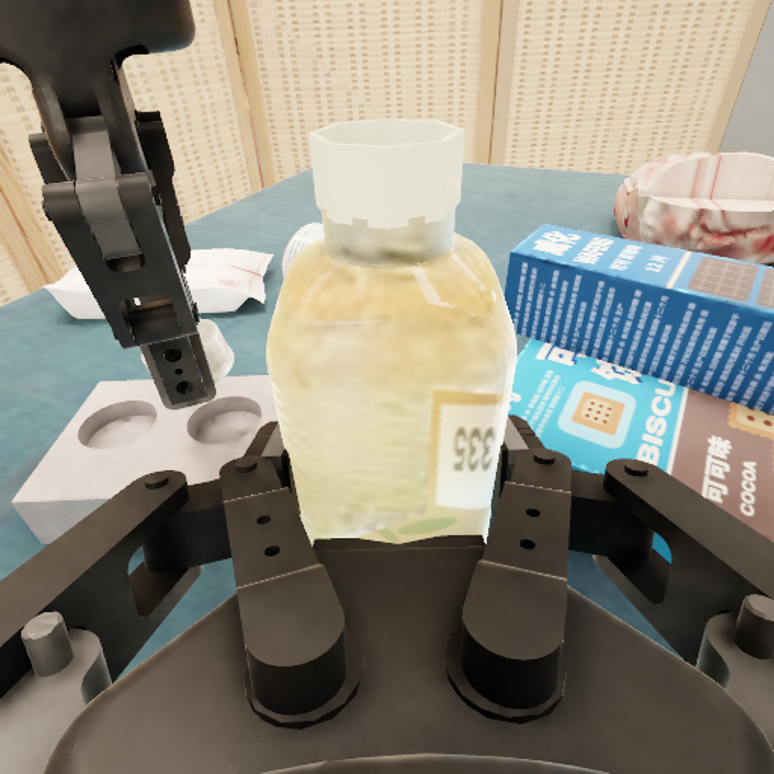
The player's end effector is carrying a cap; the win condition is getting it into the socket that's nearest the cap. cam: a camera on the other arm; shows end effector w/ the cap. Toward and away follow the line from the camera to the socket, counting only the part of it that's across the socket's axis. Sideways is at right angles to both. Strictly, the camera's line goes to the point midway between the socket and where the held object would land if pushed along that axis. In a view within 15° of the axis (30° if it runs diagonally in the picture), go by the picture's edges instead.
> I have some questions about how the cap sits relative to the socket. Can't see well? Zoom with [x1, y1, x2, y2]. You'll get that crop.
[130, 310, 290, 470]
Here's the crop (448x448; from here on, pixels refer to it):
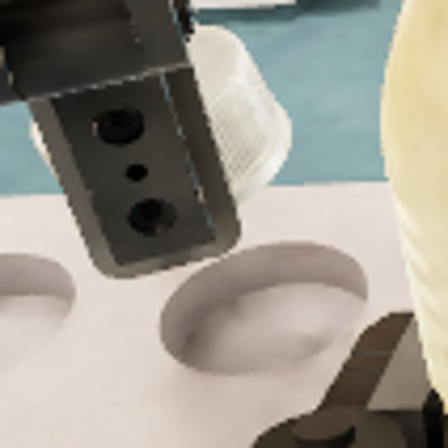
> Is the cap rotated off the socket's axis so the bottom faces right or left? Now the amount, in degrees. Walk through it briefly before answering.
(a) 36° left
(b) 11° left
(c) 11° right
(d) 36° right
Bottom at [187, 169]
10 mm back along its center line: [159, 123]
If it were straight, that would be at [171, 120]
The difference has a component of 12.6 px left
At about 6.5 px/mm, that's 12.6 / 6.5 = 1.9 mm
Its top leans asin(1.9 / 10) = 11° that way, so its bottom points right
Answer: c
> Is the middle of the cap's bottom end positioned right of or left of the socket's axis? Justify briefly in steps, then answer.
Bottom at [187, 169], socket at [265, 304]
Gap along the axis ≈ 31.9 mm
Pushed straight in, it lands at [233, 312]
Its miss has a component of 32.9 px left
Scale that way ≈ 5.78 px/mm
Offset = 32.9 / 5.78 = 5.7 mm
Answer: Left
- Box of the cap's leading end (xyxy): [81, 102, 292, 245]
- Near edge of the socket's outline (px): [285, 367]
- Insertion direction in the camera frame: [0.03, 0.80, 0.60]
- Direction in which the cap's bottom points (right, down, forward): [0.21, 0.73, 0.65]
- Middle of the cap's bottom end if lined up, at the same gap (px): [222, 162]
